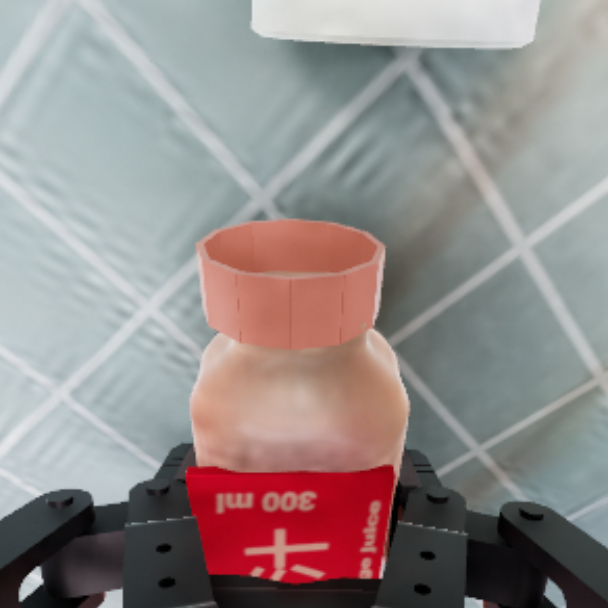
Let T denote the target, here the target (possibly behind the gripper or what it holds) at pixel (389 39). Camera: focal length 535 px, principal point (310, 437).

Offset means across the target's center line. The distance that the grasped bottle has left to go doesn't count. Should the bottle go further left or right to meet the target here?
right
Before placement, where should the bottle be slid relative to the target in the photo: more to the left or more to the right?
It should be slid more to the right.
